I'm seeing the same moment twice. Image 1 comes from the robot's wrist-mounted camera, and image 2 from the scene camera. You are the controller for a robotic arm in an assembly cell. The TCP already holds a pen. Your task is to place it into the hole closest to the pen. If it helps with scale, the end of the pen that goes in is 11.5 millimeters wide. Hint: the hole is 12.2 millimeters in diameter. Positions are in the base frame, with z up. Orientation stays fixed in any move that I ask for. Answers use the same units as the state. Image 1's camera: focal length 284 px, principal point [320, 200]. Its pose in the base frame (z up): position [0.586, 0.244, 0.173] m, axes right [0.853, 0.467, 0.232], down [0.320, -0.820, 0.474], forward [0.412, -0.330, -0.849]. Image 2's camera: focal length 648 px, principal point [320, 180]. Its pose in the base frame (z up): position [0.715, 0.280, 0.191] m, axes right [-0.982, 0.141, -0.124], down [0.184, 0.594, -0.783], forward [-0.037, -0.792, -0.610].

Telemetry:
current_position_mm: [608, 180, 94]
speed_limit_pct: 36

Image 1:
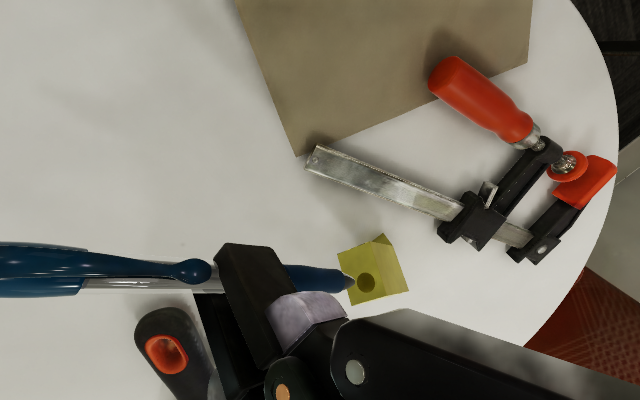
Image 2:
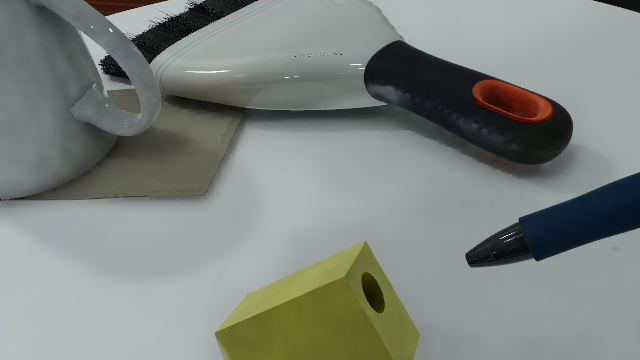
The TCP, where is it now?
[608, 180, 94]
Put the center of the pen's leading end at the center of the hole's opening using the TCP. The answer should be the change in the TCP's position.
[23, -10, -16]
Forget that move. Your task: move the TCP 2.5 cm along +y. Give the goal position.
[608, 205, 94]
